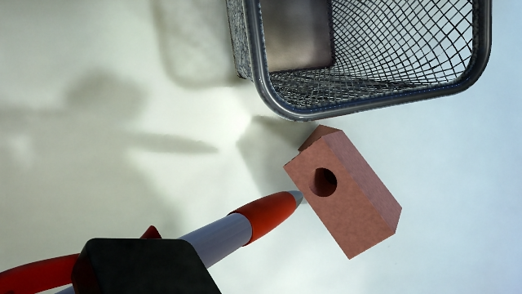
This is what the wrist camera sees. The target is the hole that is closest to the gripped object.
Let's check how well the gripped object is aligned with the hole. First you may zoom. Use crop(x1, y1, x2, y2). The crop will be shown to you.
crop(260, 130, 360, 230)
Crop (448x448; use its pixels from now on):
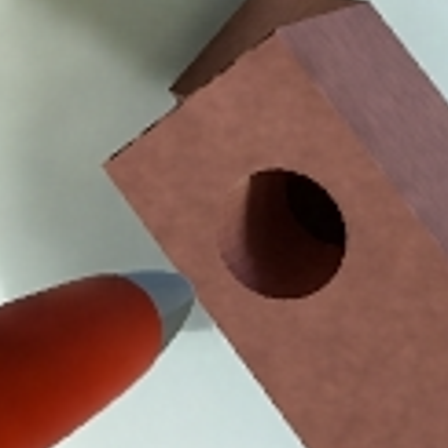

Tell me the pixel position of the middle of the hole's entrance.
(279, 234)

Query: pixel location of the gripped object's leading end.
(175, 293)

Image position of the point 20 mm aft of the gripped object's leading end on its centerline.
(98, 335)

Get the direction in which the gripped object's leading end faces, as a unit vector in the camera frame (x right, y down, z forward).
[0.43, -0.06, 0.90]

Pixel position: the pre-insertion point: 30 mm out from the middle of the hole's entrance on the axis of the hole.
(191, 297)

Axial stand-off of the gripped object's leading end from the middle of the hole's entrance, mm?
25 mm

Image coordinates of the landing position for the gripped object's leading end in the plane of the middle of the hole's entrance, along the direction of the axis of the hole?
(249, 242)

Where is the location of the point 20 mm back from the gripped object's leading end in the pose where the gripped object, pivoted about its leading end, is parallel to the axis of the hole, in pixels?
(98, 346)

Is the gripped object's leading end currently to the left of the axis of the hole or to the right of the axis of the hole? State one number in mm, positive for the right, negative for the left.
-3

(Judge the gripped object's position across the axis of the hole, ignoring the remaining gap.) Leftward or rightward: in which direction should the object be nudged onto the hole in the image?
Rightward

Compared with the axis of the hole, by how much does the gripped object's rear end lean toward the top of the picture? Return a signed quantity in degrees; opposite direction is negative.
3.0

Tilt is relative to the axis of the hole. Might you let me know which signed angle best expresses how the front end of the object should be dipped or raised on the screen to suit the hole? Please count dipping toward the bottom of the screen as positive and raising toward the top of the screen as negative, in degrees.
-3.0°

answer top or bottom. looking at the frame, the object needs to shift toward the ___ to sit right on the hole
top

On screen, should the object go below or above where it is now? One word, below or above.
above

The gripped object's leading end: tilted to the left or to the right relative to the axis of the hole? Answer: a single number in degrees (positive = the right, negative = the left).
0.0

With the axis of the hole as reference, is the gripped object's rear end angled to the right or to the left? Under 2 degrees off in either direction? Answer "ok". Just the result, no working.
ok
